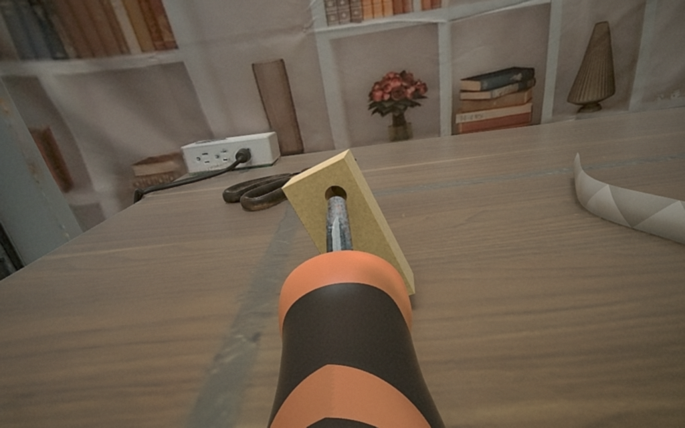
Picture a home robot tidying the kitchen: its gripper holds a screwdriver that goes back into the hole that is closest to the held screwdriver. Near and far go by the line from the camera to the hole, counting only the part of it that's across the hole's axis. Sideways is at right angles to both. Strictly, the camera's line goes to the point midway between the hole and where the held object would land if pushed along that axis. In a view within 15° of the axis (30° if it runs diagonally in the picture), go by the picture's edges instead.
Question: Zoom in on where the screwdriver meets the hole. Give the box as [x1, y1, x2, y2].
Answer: [290, 160, 390, 260]
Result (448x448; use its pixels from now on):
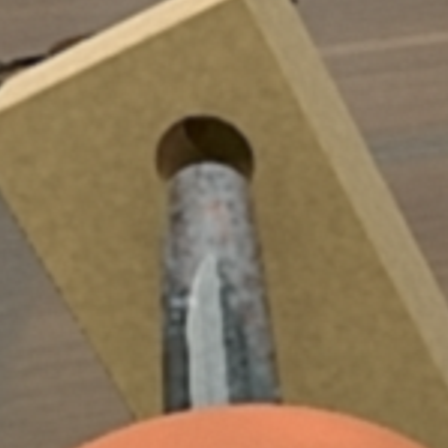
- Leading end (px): [207, 205]
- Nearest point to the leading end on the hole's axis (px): [172, 227]
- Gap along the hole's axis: 0.0172 m
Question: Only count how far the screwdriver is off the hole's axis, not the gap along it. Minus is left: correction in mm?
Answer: -1.9 mm
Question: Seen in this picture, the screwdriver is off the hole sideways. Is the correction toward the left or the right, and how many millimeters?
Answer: Toward the left, 1.9 mm
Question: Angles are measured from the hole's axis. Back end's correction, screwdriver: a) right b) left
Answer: b
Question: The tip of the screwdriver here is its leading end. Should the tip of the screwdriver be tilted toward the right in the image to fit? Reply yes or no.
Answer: yes
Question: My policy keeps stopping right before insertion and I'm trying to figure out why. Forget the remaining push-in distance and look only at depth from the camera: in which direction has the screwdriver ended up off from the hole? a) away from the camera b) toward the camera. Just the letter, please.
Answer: b
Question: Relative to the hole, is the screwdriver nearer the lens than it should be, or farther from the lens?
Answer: Nearer
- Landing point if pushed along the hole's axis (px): [236, 142]
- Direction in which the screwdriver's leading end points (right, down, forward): [-0.05, -0.51, 0.86]
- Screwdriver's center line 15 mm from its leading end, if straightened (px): [175, 274]
